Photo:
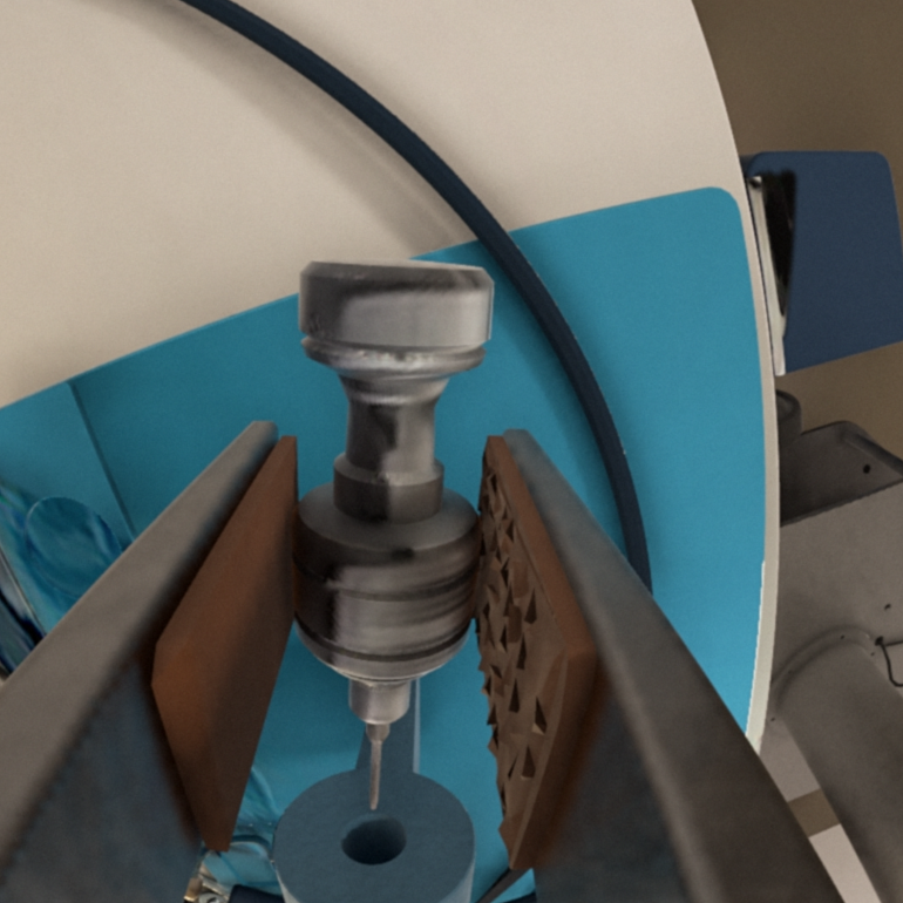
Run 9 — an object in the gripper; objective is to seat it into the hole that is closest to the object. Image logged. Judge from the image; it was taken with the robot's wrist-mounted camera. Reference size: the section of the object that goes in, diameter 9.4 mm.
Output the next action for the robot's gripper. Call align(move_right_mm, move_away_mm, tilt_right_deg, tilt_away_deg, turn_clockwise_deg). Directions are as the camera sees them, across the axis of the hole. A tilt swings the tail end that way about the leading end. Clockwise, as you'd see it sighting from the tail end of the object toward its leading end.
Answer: align(-0.4, -3.4, -5, 0, 0)
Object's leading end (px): (373, 808)
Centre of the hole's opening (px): (373, 838)
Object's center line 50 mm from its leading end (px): (385, 581)
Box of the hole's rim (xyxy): [340, 813, 407, 865]
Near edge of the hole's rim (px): (375, 865)
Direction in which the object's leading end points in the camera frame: [-0.03, 0.94, 0.35]
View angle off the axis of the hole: 35 degrees
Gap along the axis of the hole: 5.1 mm
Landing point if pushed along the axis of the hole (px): (374, 824)
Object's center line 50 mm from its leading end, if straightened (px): (355, 582)
